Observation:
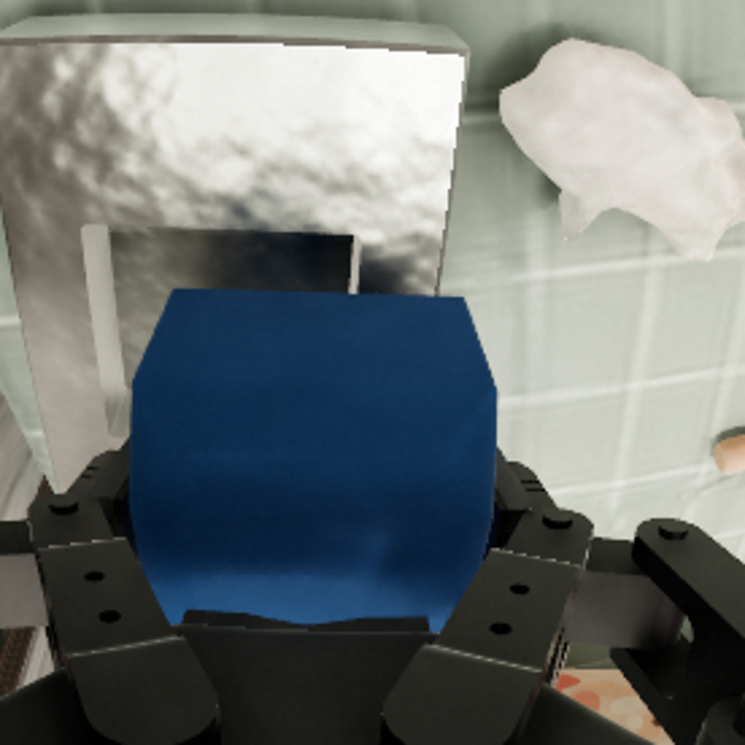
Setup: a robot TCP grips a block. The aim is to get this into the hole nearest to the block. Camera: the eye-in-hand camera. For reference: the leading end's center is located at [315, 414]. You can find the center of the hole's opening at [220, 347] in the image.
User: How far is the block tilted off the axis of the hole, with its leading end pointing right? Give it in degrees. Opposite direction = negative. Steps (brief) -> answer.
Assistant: Leading end at [315, 414]
50 mm back along its center line: [309, 576]
If it were straight, that would be at [315, 588]
The difference has a component of 8.0 px left
At about 5.57 px/mm, that's 8.0 / 5.57 = 1.4 mm
Its rear end leans asin(1.4 / 50) = 2° that way, so its leading end points right
=> 2

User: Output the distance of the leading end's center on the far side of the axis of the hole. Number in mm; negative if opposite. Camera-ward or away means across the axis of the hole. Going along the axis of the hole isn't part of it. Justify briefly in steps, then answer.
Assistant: Leading end at [315, 414], hole at [220, 347]
Gap along the axis ≈ 19.4 mm
Pushed straight in, it lands at [315, 365]
Its miss has a component of 8.3 px away from the camera
Scale that way ≈ 3.21 px/mm
Offset = 8.3 / 3.21 = 2.6 mm
=> 2.6

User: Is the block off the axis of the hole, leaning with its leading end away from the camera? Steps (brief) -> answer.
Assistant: Leading end at [315, 414]
50 mm back along its center line: [309, 576]
If it were straight, that would be at [315, 588]
The difference has a component of 11.1 px toward the camera
At about 3.27 px/mm, that's 11.1 / 3.27 = 3.4 mm
Its rear end leans asin(3.4 / 50) = 4° that way, so its leading end points away from the camera
=> Yes

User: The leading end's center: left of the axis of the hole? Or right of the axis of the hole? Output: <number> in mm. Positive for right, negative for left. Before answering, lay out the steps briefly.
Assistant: Leading end at [315, 414], hole at [220, 347]
Gap along the axis ≈ 19.4 mm
Pushed straight in, it lands at [315, 365]
Its miss has a component of 96.2 px right
Scale that way ≈ 3.95 px/mm
Offset = 96.2 / 3.95 = 24.4 mm
=> 24.4

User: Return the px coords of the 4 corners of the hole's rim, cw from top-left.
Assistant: [80, 224], [361, 235], [342, 449], [109, 436]

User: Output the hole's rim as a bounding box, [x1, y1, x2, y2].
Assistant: [80, 224, 361, 449]

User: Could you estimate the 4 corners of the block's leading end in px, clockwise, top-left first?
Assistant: [170, 287], [466, 296], [435, 514], [191, 506]

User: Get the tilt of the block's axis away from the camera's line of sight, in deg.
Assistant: 36

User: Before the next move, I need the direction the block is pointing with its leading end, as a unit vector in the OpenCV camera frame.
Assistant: [0.02, -0.42, 0.91]
